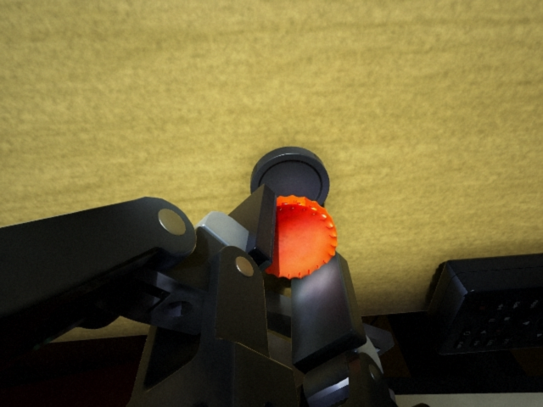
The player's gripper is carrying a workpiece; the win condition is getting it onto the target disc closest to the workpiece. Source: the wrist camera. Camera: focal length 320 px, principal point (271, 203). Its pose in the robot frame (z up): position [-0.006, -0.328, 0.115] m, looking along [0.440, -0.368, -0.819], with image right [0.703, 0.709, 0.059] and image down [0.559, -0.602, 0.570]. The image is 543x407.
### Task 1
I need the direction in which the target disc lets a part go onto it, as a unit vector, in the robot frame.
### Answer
[0.00, 0.00, -1.00]

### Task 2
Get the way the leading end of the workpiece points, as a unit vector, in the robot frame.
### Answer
[0.17, 0.00, -0.99]

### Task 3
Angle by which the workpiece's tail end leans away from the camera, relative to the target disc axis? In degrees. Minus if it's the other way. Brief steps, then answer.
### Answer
If it were straight, the workpiece would be seen about 41° from end-on
It's seen about 33° from end-on
Its tail end leans 41 - 33 = 8° nearer to the camera, so its leading end points further from the camera
=> -8

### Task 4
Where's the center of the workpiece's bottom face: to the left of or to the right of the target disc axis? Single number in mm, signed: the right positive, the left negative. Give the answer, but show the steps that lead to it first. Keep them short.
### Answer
Leading end at (290, 233), target disc at (290, 189)
Gap along the axis ≈ 19.8 mm
Pushed straight on, it lands at (285, 202)
Its miss has a component of 6.9 px to the left
Scale that way ≈ 2.46 px/mm
Offset = 6.9 / 2.46 = 2.8 mm
=> -2.8

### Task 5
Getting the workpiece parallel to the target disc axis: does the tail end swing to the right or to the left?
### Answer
Right

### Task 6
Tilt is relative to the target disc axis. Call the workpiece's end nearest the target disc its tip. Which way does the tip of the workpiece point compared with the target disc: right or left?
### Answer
Right

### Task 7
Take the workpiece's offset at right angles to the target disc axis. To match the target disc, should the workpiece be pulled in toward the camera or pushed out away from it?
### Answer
Pulled in

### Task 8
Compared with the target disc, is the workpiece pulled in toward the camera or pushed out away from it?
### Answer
Pushed out

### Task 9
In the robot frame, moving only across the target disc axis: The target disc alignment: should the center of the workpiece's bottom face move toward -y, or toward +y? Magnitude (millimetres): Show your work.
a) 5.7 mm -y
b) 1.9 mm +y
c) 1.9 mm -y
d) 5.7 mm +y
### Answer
Move to the right ≈ 2.8 mm, along [0.56, 0.83, 0.00]
Move further from the camera ≈ -6.0 mm, along [0.83, -0.56, 0.00]
y: 2.8 × 0.83 + -6.0 × -0.56 = 5.7 mm
=> d

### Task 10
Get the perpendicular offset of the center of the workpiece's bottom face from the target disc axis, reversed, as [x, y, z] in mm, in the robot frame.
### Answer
[-3.3, 5.7, 0.0]

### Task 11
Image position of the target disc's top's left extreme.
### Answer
(251, 196)

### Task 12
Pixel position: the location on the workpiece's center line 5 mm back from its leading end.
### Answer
(290, 241)

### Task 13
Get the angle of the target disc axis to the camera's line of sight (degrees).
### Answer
33 deg

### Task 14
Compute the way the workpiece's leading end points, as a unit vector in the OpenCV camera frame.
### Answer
[0.06, -0.47, 0.88]

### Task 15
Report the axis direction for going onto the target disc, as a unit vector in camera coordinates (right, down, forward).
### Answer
[-0.06, -0.57, 0.82]

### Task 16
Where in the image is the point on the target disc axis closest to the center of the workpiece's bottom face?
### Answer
(296, 219)

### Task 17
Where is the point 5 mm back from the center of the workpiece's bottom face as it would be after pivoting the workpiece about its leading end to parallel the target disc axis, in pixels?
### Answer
(292, 243)
